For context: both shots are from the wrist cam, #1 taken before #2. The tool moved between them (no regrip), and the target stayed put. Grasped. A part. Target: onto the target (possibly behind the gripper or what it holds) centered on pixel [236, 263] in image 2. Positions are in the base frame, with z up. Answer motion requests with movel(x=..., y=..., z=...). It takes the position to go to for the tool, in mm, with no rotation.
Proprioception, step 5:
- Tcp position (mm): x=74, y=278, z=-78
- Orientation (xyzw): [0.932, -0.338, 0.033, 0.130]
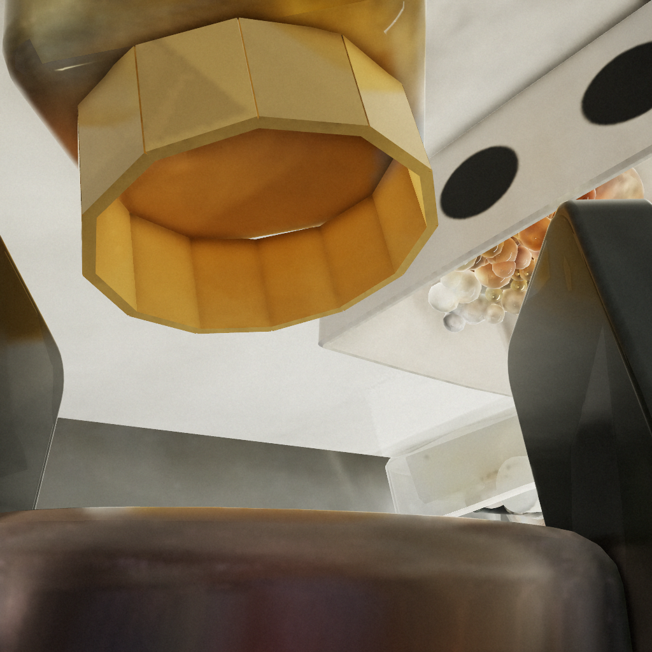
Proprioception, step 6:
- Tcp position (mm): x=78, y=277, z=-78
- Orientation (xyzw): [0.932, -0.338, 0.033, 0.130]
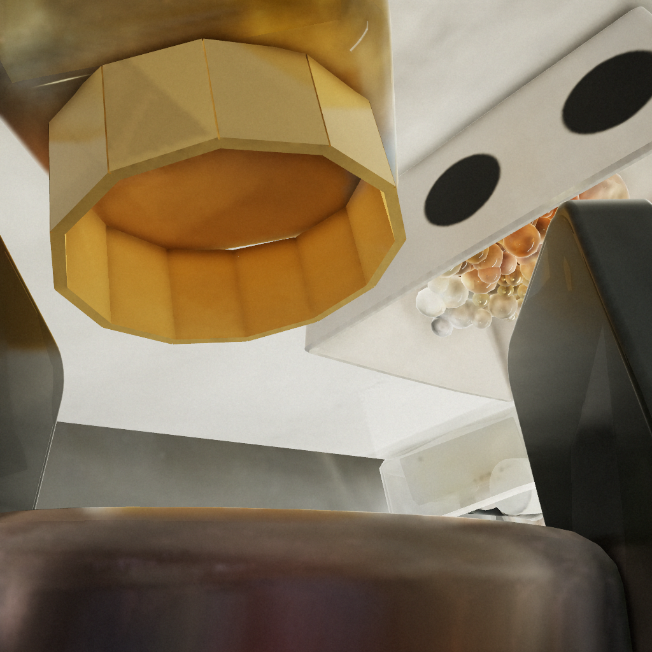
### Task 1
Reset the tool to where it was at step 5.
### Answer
movel(x=74, y=278, z=-78)
